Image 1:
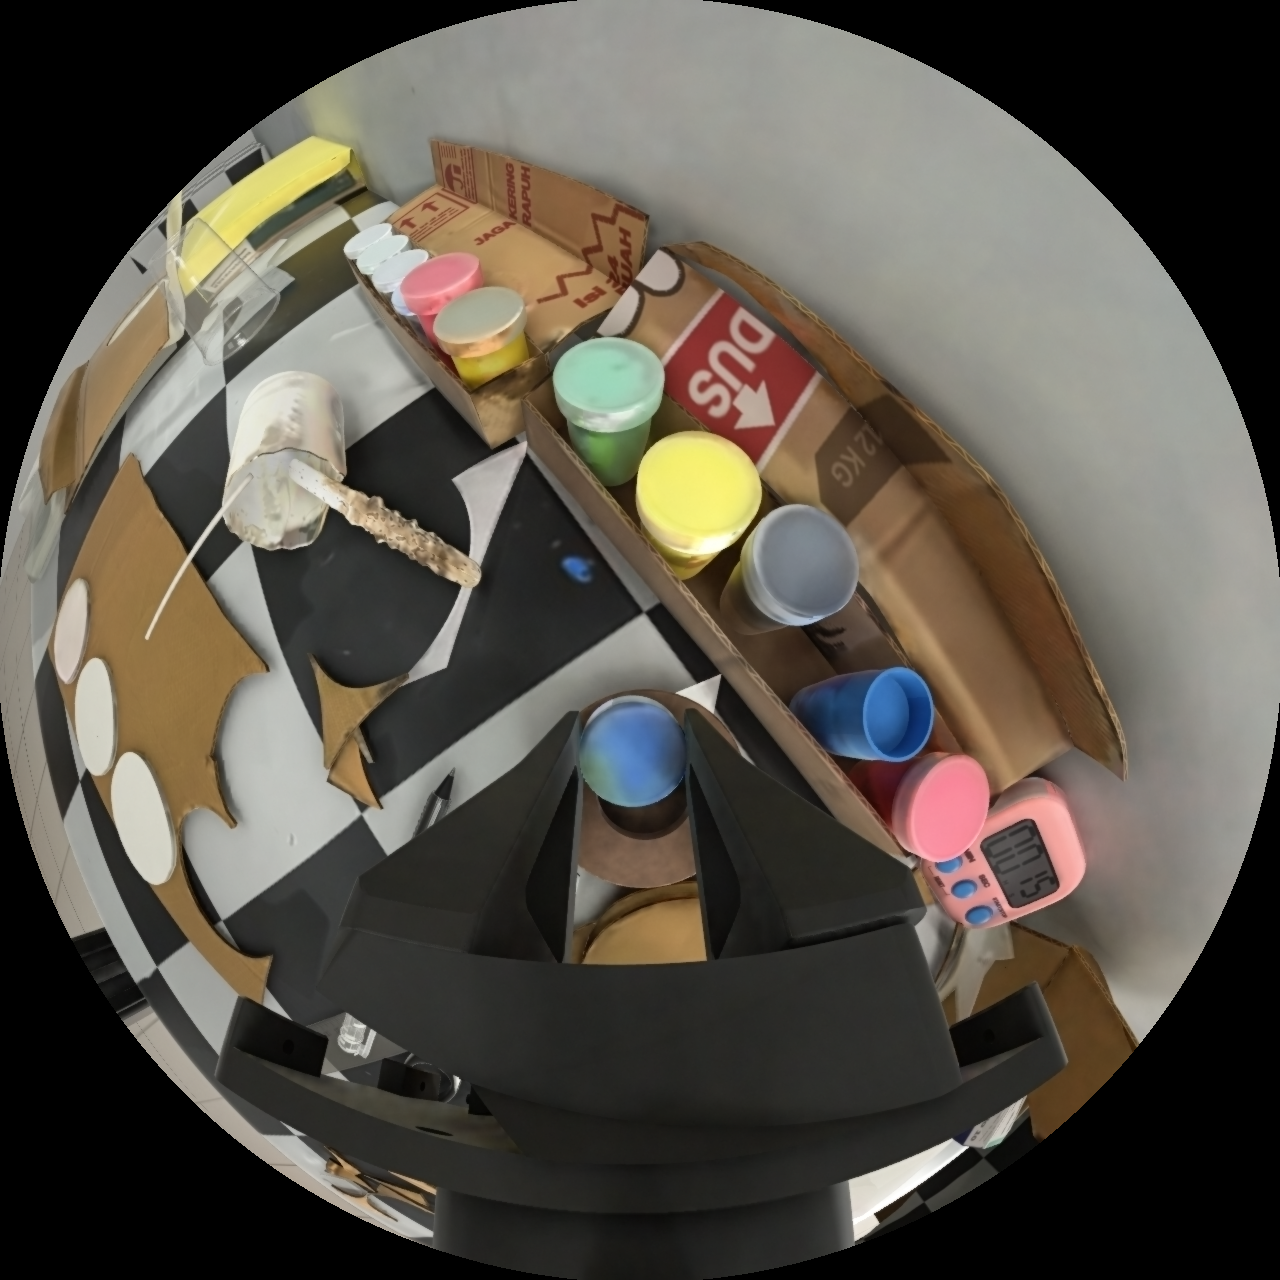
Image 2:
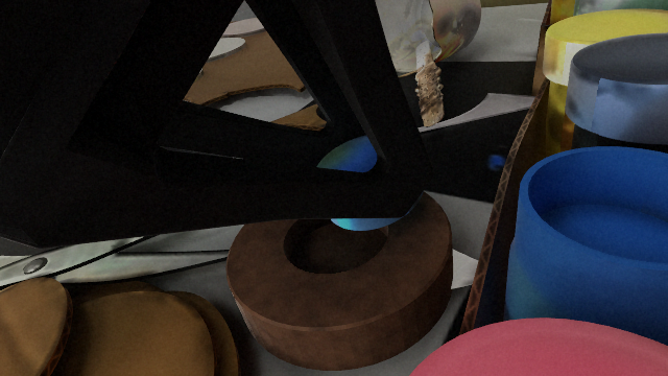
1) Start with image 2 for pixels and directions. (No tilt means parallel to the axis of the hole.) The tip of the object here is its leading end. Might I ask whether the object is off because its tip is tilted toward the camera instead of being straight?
No
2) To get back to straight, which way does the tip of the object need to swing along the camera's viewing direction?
Toward the camera
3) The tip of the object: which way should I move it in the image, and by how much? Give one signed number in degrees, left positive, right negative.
9°
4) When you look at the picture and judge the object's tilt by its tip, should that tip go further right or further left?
The tip should go further left.
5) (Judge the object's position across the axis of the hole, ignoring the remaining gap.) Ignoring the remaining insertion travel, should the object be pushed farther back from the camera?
No.
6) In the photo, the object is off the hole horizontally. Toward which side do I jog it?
The left side
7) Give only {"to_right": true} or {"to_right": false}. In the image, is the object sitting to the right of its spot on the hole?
{"to_right": true}
